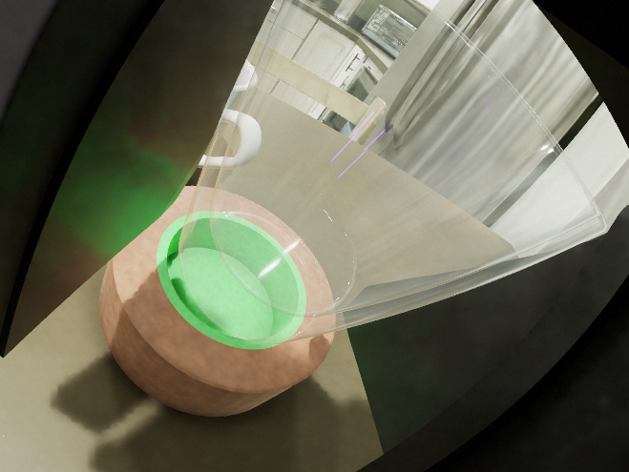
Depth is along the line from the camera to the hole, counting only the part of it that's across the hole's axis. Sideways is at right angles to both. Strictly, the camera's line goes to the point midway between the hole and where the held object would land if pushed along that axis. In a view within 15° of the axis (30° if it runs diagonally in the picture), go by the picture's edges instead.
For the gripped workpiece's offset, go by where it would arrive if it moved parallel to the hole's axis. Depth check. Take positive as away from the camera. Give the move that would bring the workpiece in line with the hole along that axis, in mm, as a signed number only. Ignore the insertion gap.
+20.0
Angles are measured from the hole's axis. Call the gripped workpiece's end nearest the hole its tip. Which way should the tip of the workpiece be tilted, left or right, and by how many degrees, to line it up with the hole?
Right, 5 degrees
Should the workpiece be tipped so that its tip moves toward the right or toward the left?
Its tip should move toward the right.
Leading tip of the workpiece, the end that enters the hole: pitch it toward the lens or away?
Toward the lens
